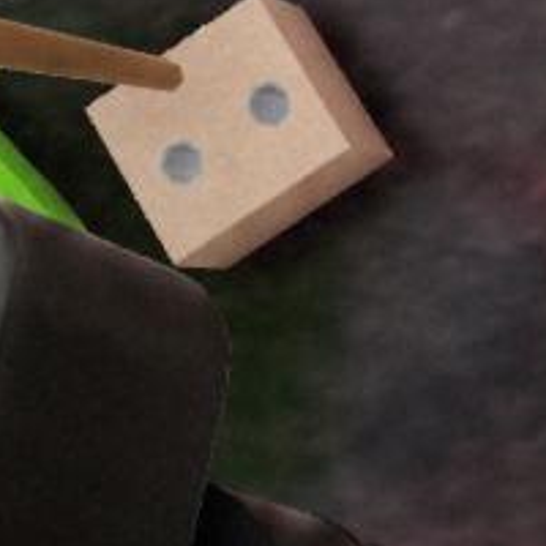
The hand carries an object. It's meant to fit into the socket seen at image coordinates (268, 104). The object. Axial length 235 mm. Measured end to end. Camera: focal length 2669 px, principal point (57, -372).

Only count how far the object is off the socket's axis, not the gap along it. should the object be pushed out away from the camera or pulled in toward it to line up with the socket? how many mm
pulled in toward the camera, 8.4 mm

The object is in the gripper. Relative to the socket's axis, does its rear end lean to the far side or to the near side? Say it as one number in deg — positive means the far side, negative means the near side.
0

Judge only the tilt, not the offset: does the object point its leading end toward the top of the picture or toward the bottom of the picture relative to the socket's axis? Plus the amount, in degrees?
up, 1°
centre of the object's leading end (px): (168, 76)
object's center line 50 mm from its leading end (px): (30, 49)
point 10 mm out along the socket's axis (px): (247, 99)
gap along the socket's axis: 21.1 mm
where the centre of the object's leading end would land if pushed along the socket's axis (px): (215, 88)
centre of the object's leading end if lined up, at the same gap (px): (223, 93)
